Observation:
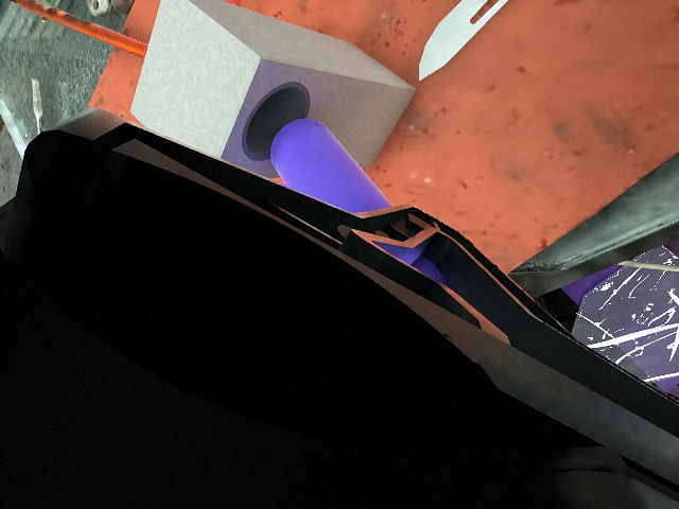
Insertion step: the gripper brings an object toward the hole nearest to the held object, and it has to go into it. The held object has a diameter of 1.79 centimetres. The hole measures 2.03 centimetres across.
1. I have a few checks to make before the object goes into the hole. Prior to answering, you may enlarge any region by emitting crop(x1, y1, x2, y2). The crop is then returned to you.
crop(170, 30, 390, 250)
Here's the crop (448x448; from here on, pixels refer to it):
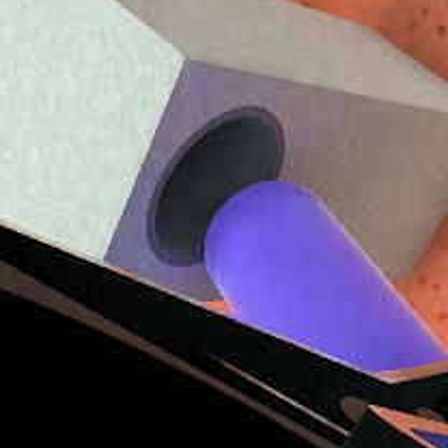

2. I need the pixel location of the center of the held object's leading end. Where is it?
(264,238)

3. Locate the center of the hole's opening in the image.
(218,190)

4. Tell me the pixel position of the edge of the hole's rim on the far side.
(250,217)

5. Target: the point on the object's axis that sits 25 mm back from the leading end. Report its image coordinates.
(341,343)

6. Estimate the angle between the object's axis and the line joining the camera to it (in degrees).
37°

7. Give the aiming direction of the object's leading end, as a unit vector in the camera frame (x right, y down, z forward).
[-0.42, -0.65, 0.64]

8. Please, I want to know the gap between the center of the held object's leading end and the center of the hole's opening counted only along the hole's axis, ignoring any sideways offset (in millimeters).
3.3 mm

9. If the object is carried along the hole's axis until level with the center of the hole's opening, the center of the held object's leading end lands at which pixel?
(247,224)

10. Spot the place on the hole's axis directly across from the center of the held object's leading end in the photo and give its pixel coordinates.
(236,205)

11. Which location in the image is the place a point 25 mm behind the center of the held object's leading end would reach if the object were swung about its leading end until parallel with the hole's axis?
(398,350)

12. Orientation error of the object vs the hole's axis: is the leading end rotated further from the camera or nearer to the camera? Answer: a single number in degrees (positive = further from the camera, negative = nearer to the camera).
+25

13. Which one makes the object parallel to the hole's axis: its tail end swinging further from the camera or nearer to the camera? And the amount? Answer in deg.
Further, 25°

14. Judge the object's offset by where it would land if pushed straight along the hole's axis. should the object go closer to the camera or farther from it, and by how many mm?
closer to the camera, 10.7 mm

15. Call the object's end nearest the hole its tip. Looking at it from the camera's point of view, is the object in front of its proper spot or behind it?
behind
